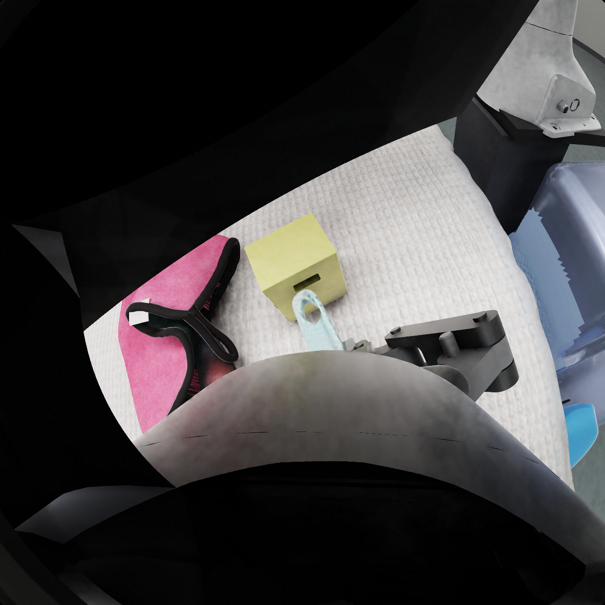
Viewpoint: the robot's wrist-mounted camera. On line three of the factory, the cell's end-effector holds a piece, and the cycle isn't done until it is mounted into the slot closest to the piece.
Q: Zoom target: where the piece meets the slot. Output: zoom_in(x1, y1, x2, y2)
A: zoom_in(230, 250, 340, 360)
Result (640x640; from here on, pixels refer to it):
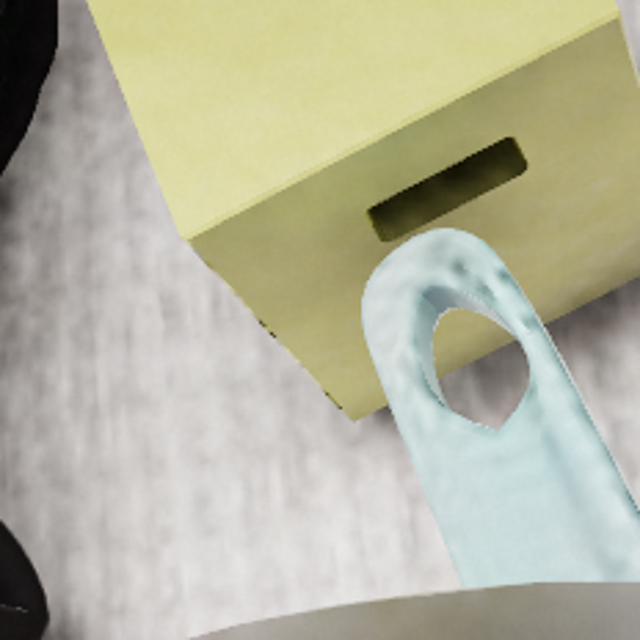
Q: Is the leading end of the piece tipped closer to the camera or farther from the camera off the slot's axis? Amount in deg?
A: Farther, 1 degree
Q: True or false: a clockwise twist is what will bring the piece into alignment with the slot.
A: True
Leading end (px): (418, 251)
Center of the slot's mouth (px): (447, 190)
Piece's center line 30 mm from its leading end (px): (517, 463)
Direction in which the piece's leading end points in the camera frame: [-0.37, -0.81, 0.46]
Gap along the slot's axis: 6.3 mm
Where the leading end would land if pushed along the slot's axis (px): (398, 210)
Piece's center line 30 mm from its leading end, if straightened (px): (521, 462)
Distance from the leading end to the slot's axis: 6.5 mm
